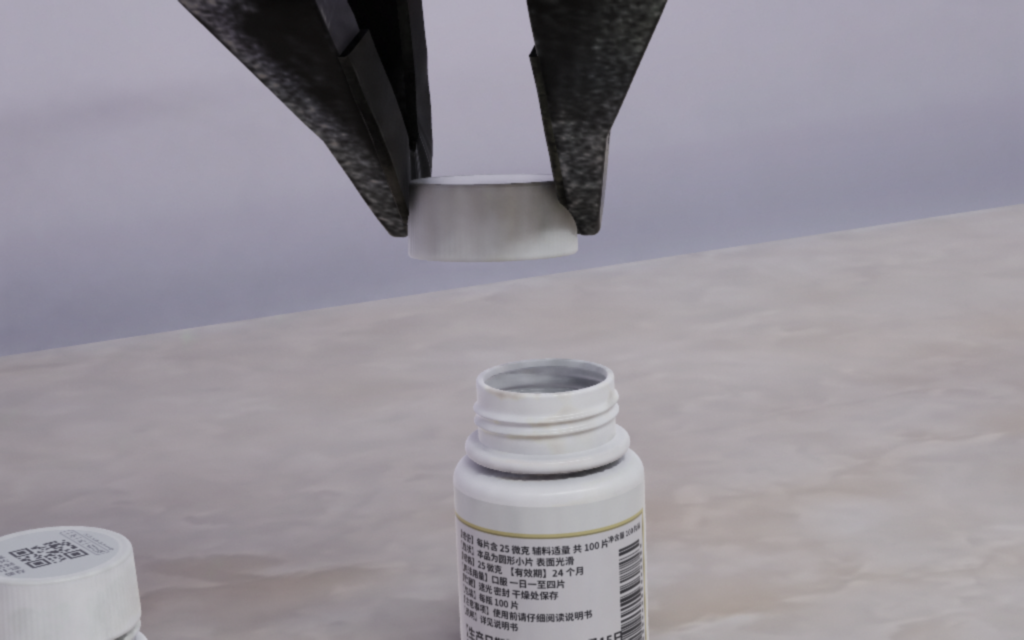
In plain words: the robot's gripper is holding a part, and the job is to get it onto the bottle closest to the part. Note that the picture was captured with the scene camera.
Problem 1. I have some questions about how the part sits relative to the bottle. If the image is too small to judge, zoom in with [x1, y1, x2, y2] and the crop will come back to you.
[250, 150, 660, 560]
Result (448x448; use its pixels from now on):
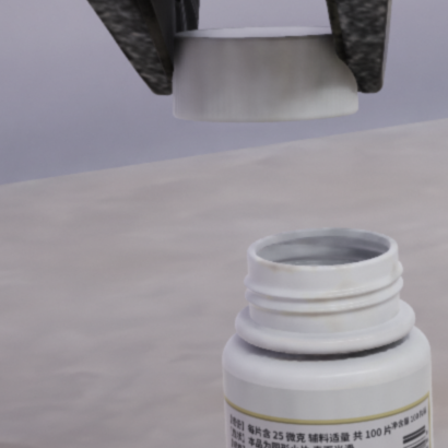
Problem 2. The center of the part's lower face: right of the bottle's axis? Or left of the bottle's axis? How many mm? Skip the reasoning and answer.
8.2 mm left
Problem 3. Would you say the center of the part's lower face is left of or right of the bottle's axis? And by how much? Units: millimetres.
8.2 mm left
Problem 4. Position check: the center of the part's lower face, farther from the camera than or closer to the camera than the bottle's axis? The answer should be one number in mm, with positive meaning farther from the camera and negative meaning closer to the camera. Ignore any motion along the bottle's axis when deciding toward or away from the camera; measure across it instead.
-10.6
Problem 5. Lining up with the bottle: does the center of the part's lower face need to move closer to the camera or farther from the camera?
farther
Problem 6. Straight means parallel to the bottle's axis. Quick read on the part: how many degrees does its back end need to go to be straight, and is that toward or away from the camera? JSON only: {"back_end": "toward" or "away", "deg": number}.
{"back_end": "toward", "deg": 7}
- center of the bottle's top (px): [322, 246]
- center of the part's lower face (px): [265, 113]
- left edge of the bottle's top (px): [246, 249]
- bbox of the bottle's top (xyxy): [246, 226, 397, 267]
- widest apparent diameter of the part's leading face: 185 px
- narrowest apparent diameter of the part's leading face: 17 px
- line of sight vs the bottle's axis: 74 deg
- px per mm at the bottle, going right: 6.2
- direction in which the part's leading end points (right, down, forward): [0.03, 0.99, 0.12]
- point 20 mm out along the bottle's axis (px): [318, 125]
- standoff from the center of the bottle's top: 24.8 mm
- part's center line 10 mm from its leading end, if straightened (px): [262, 49]
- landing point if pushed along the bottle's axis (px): [271, 266]
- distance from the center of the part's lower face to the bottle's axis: 13.4 mm
